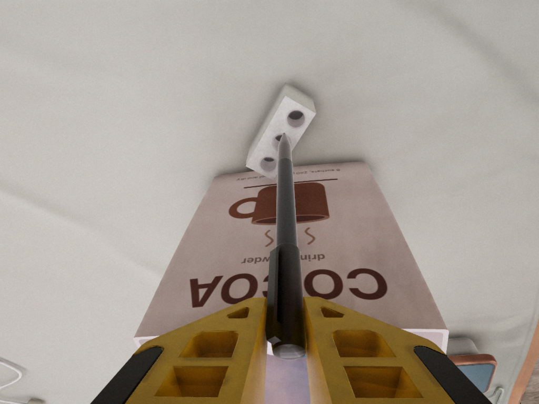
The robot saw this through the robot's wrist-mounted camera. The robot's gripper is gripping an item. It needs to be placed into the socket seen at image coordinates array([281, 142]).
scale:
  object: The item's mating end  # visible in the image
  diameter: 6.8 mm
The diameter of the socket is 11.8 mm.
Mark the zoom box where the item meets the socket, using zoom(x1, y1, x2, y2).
zoom(240, 70, 340, 170)
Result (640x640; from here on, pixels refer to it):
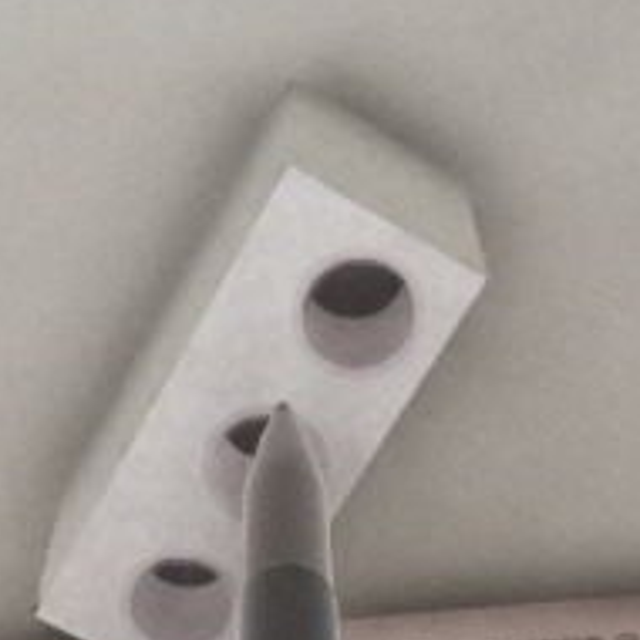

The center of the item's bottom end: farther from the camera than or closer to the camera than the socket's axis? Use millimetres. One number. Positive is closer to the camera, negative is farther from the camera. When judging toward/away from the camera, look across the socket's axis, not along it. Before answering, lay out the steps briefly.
Leading end at [282, 403], socket at [265, 466]
Gap along the axis ≈ 4.5 mm
Pushed straight in, it lands at [283, 387]
Its miss has a component of 78.7 px closer to the camera
Scale that way ≈ 8.75 px/mm
Offset = 78.7 / 8.75 = 9.0 mm
Answer: 9.0

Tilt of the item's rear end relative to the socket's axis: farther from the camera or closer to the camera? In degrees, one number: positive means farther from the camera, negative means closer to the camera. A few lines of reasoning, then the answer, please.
If it were straight, the item would be seen about 21° from end-on
It's seen about 25° from end-on
Its rear end leans 25 - 21 = 4° farther from the camera, so its leading end points closer to the camera
Answer: 4

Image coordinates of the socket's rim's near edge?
[266, 414]

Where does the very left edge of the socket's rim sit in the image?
[211, 464]

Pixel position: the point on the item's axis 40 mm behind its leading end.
[285, 594]

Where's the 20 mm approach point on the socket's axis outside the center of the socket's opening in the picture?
[262, 543]

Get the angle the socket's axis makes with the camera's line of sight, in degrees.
23°

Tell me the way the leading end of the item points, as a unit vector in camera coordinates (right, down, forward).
[0.03, -0.61, 0.79]

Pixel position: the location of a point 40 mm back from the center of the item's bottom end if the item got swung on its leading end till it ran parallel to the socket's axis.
[278, 568]

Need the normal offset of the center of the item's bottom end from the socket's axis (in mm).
9.1 mm

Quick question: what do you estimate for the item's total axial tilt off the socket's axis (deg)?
4°
